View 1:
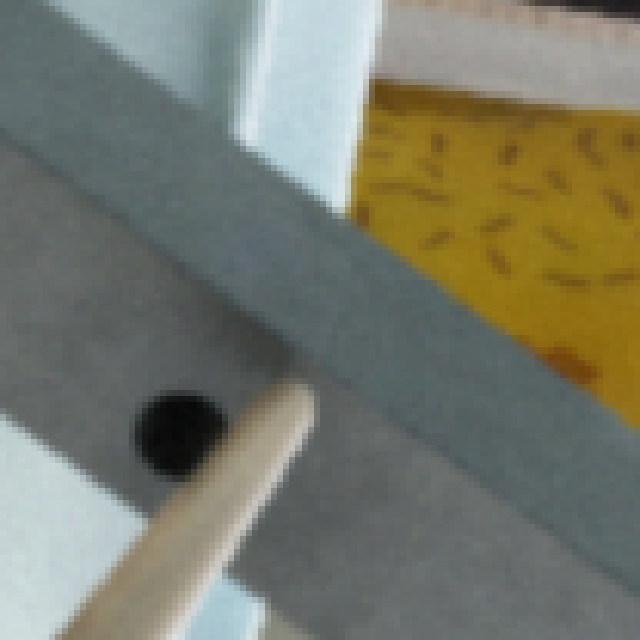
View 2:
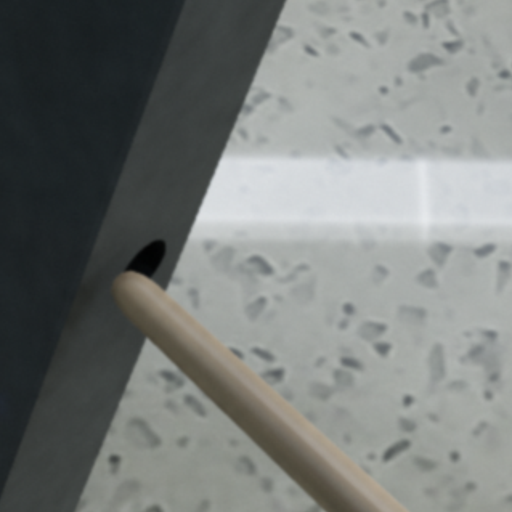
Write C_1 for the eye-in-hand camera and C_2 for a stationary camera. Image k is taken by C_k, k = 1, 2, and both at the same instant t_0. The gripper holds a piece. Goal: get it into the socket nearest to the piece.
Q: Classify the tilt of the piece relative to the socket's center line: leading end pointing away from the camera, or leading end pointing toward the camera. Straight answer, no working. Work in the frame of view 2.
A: Toward

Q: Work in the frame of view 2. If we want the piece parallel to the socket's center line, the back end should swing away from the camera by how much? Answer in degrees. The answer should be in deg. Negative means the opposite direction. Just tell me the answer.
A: -5

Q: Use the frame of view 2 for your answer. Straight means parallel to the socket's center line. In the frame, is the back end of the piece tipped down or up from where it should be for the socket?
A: down

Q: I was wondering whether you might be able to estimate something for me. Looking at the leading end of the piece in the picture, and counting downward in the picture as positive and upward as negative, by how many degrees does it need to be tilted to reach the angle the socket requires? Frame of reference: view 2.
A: +4°

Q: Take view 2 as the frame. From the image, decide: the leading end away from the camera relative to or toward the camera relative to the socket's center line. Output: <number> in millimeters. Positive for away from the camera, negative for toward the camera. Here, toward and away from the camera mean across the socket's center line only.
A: -8
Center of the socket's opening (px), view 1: [182, 436]
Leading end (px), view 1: [292, 399]
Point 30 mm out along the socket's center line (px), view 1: [115, 609]
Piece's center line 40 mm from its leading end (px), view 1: [146, 601]
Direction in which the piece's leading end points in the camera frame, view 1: [0.20, -0.20, 0.96]
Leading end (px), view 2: [118, 278]
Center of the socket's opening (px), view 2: [142, 267]
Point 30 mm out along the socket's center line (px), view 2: [407, 484]
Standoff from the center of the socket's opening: 2 mm
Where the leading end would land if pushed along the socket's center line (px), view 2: [100, 264]
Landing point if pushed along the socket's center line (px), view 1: [296, 389]

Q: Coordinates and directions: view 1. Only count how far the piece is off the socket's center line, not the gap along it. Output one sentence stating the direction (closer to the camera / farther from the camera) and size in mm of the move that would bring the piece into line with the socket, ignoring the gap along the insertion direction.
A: Move it 6 mm farther from the camera.

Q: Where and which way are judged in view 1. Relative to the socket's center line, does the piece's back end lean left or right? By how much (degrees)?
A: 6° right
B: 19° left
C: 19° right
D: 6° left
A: D
